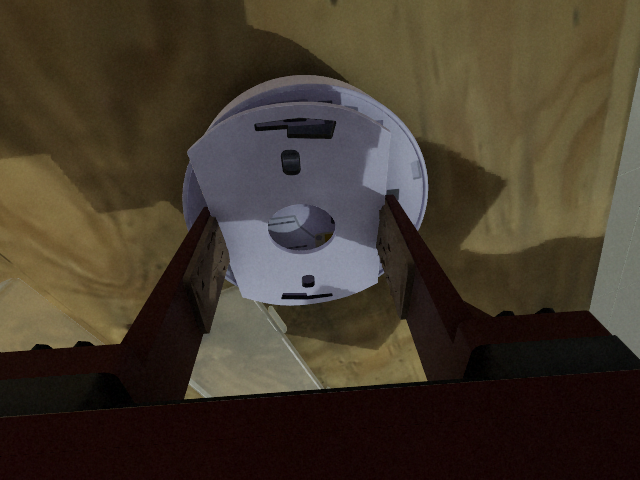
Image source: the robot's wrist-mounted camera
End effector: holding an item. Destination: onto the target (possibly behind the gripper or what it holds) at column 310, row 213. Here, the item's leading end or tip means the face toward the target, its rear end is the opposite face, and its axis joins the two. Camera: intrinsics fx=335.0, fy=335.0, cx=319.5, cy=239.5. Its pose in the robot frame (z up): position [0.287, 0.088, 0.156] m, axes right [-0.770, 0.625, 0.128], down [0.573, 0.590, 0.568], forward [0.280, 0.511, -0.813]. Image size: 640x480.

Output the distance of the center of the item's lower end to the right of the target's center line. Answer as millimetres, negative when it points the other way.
-4.7

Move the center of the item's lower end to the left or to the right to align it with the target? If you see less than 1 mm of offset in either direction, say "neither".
right

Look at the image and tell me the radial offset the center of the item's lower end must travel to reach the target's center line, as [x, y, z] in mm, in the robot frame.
[-3.3, 3.5, 0.0]

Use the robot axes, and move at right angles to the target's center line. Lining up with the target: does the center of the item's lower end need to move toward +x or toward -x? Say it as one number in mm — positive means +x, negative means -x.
-3.3

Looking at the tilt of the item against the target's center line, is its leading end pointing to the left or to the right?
right

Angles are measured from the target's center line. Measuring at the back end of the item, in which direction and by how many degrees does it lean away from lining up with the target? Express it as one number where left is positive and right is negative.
+5°

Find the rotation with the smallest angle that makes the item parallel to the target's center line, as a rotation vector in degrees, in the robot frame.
[5, -9, 0]

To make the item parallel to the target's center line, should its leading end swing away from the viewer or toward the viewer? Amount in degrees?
10 degrees away

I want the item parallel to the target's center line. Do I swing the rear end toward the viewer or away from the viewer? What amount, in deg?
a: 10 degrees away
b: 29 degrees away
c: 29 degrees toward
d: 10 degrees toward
d

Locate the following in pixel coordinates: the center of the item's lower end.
(300,227)

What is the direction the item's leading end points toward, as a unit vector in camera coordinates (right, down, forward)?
[-0.06, -0.71, 0.71]

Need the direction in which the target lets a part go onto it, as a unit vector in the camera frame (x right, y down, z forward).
[-0.13, -0.57, 0.81]

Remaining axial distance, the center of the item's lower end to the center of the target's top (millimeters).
11.1 mm

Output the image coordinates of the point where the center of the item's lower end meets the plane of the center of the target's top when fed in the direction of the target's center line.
(298,212)
